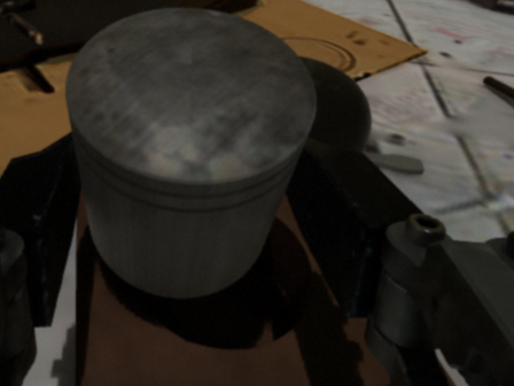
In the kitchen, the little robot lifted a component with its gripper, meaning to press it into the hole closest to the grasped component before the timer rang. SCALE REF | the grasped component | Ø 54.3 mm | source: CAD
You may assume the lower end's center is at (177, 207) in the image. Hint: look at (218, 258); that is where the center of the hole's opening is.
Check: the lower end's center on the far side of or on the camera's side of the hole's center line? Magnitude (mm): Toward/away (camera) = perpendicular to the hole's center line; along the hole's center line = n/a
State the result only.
6.2 mm to the far side
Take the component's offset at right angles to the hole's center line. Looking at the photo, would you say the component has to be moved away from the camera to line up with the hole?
No
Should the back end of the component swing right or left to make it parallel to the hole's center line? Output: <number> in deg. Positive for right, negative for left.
-1
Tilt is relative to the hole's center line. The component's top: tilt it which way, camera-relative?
Away from the camera.
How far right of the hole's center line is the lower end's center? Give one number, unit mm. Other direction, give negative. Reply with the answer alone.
-14.0
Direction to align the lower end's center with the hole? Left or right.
right
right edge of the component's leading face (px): (267, 222)
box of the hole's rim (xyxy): [126, 193, 312, 349]
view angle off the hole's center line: 40 deg
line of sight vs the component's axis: 31 deg
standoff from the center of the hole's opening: 12.3 mm
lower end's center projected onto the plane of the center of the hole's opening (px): (175, 235)
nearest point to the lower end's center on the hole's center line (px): (222, 229)
